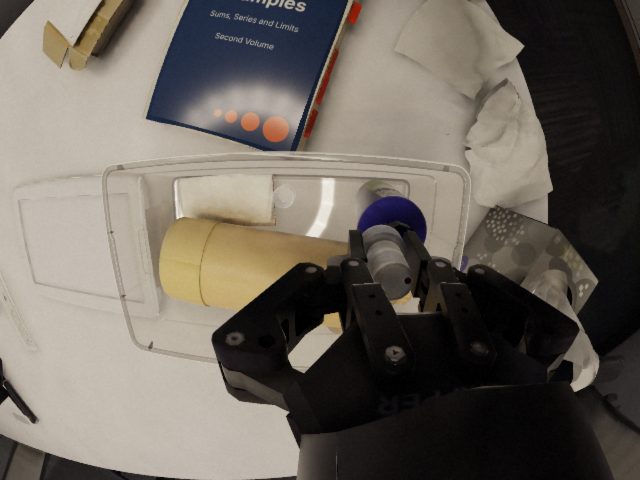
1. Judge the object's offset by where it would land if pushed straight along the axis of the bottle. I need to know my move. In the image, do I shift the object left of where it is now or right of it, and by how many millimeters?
Right of it, 15 mm
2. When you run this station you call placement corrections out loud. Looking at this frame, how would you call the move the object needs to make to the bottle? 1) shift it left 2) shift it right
2
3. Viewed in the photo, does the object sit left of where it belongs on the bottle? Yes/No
Yes
